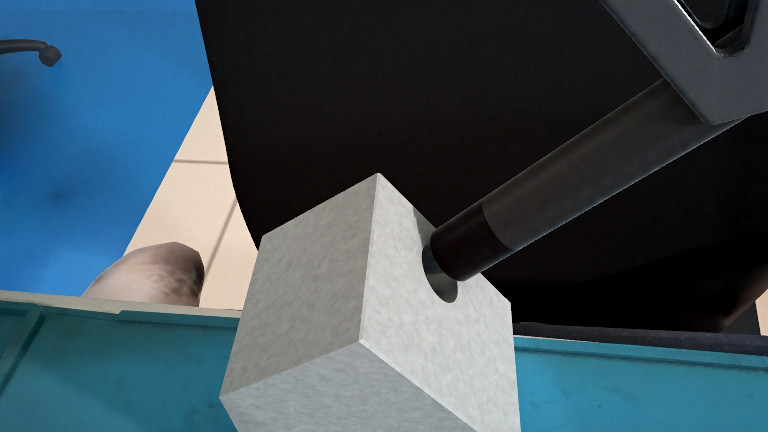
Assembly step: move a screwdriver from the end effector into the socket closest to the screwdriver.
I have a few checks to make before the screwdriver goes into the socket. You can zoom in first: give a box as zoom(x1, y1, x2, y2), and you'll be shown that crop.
zoom(420, 90, 690, 360)
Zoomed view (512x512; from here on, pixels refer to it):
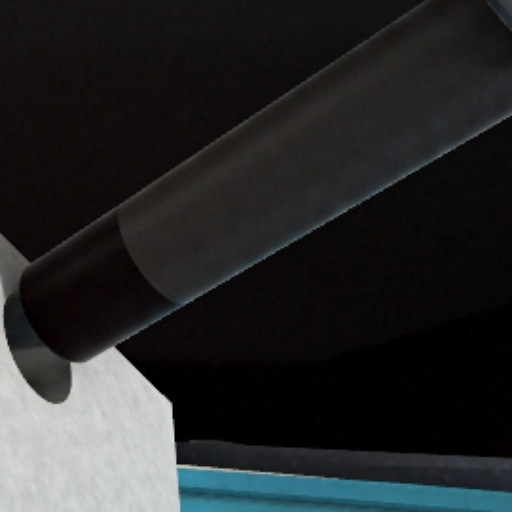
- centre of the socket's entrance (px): [38, 346]
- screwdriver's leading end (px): [53, 316]
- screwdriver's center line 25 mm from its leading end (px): [189, 231]
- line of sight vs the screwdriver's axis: 62°
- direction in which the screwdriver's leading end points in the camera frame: [-0.70, 0.50, 0.51]
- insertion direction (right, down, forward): [-0.78, 0.40, 0.48]
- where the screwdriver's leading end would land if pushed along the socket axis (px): [37, 322]
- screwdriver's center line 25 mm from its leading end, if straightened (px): [203, 249]
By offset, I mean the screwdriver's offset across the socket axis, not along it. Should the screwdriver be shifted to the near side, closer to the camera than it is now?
Yes
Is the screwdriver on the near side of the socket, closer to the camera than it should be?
No
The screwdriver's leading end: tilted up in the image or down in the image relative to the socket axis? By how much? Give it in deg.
7° down
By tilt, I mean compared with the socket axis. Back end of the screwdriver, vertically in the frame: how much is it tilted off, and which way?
7°, up
